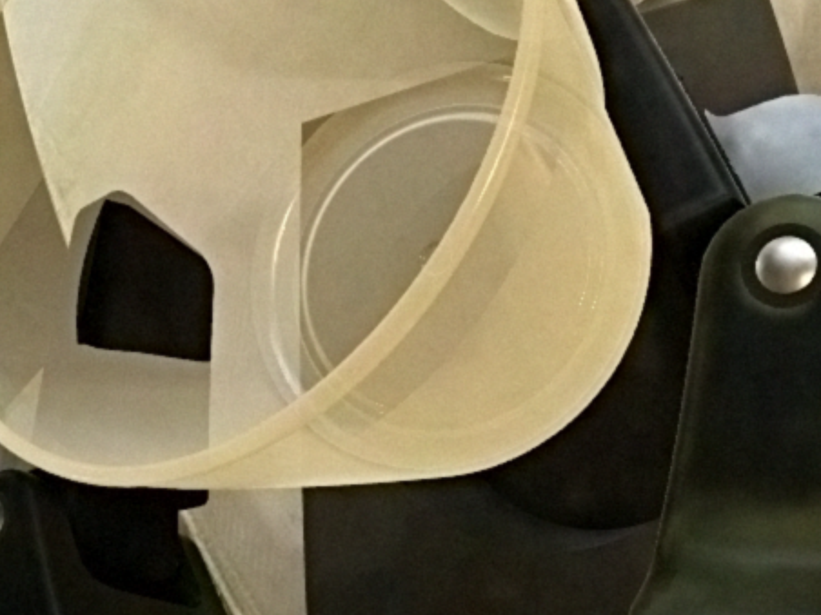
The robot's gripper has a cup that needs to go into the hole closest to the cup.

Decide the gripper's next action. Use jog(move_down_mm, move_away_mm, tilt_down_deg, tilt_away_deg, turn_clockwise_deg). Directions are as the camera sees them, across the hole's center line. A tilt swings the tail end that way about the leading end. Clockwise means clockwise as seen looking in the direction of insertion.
jog(6.0, -11.0, 4, 4, 0)
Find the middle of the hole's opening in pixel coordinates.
[539, 341]
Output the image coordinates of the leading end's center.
[441, 261]
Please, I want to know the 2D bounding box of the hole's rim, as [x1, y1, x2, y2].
[361, 140, 754, 552]
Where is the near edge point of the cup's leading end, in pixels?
[632, 328]
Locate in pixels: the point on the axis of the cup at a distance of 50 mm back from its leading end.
[215, 110]
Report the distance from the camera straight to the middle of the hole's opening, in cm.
11.9 cm
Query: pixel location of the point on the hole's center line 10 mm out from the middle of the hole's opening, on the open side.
[513, 333]
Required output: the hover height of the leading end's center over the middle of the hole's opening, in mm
17.3 mm
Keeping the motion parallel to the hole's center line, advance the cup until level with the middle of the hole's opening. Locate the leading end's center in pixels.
[493, 284]
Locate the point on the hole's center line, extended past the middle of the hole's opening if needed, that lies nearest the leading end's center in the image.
[491, 327]
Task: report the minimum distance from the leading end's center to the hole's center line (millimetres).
12.5 mm
